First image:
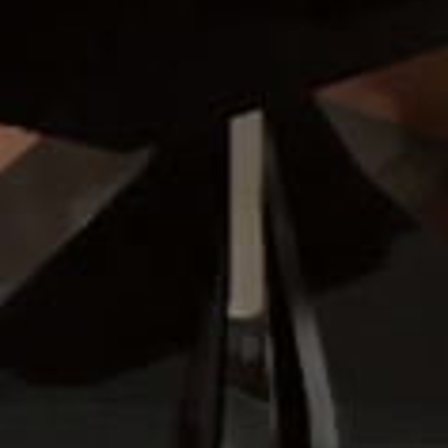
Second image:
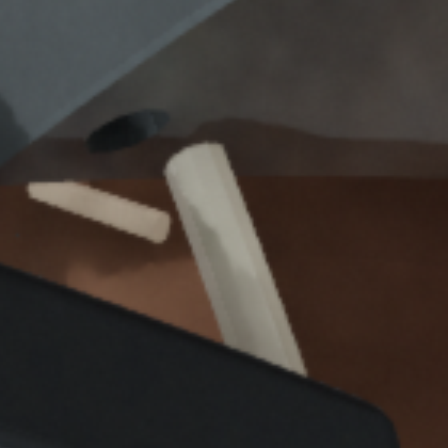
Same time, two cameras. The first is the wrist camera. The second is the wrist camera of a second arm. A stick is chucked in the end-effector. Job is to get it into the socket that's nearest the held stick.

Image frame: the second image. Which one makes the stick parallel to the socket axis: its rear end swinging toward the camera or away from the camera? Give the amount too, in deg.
away, 8°

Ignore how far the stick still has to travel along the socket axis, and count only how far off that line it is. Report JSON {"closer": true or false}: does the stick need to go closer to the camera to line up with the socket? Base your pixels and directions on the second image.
{"closer": true}

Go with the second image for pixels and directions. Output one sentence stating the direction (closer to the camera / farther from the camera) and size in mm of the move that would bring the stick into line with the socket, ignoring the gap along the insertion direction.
Move it 2.2 mm closer to the camera.

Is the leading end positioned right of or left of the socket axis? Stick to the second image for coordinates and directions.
right

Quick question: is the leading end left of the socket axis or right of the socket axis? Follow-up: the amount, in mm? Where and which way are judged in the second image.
right, 3.5 mm
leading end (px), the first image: [241, 308]
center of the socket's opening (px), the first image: [233, 346]
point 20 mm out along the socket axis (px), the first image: [259, 206]
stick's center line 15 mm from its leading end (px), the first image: [242, 206]
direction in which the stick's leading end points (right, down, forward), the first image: [0.02, 0.85, 0.53]
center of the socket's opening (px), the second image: [126, 131]
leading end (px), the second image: [193, 158]
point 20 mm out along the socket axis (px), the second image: [223, 425]
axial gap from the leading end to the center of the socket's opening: 2.5 mm
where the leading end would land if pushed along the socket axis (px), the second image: [181, 124]
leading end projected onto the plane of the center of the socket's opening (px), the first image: [237, 325]

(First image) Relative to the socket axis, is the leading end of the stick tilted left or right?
right

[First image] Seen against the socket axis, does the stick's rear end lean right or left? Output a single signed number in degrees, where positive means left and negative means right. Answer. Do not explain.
8

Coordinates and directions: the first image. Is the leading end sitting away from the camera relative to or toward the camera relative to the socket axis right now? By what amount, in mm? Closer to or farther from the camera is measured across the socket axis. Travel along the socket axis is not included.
away, 4.1 mm

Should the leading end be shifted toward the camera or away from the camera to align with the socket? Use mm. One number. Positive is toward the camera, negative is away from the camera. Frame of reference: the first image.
4.1
